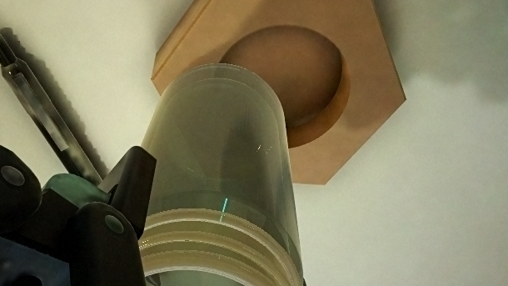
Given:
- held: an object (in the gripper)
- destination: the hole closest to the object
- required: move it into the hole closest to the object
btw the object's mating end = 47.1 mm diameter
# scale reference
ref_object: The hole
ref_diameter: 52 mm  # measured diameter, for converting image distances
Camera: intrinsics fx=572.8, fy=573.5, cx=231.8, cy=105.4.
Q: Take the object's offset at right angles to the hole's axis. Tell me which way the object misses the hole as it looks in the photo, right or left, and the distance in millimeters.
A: Left, 24.1 millimeters
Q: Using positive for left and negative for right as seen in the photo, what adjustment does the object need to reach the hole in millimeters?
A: -24.1 mm
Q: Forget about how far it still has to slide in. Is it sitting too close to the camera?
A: No
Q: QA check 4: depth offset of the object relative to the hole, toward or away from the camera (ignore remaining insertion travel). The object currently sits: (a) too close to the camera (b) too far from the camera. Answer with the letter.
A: b
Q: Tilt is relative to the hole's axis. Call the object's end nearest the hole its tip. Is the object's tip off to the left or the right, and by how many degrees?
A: The right, 3.4°
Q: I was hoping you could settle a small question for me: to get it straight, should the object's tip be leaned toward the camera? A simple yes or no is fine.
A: Yes
